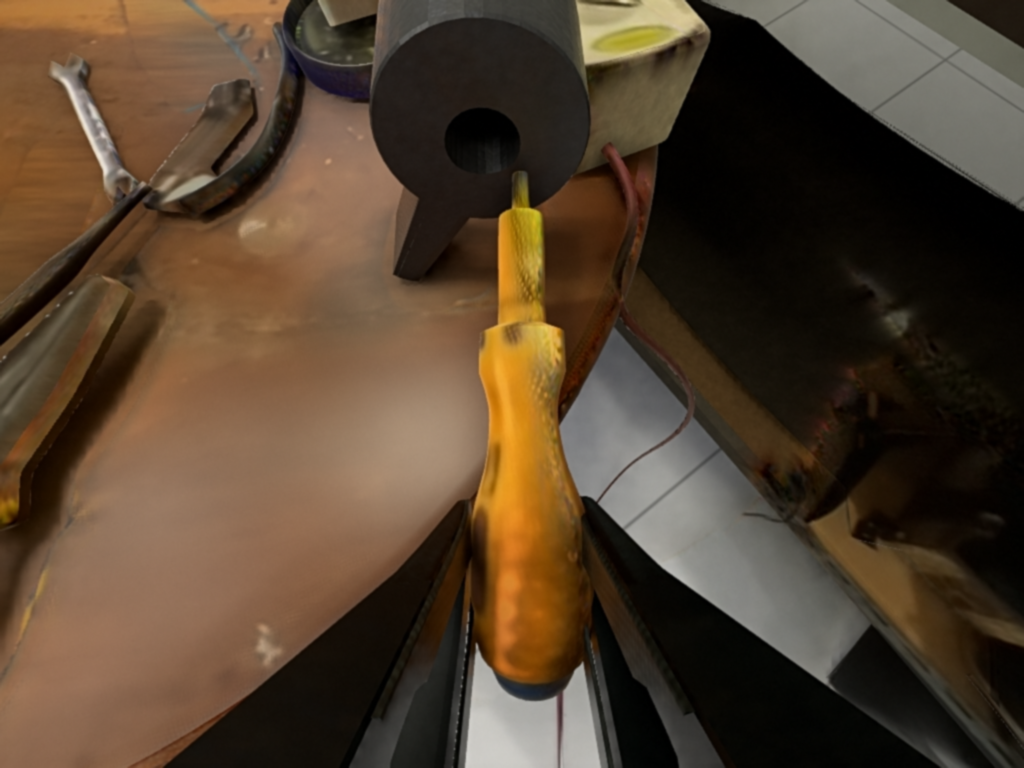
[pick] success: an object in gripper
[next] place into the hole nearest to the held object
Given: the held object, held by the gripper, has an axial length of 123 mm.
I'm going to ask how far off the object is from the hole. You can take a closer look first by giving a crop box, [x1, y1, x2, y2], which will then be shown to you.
[410, 50, 680, 320]
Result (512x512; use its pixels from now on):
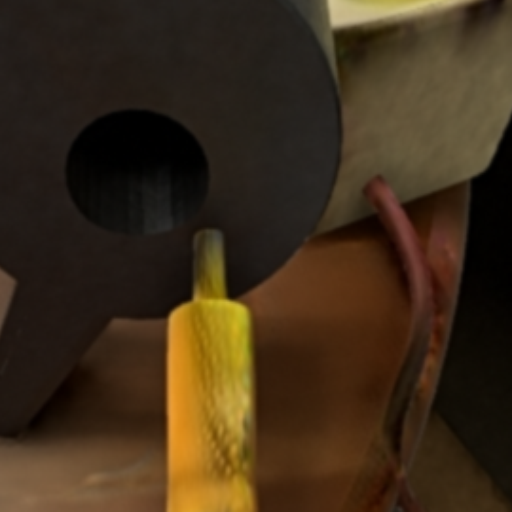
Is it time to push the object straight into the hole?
Not yet. Tilt the object's back end 14° closer to the camera, pivoting on its leading end. Shift the object 9 mm left and 8 mm closer to the camera. Then guide it straight in.
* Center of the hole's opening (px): (137, 180)
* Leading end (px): (209, 238)
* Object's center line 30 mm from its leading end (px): (213, 461)
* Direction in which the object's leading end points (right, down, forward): [-0.02, -1.00, 0.03]
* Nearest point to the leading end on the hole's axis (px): (138, 185)
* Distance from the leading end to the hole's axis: 12 mm
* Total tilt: 14°
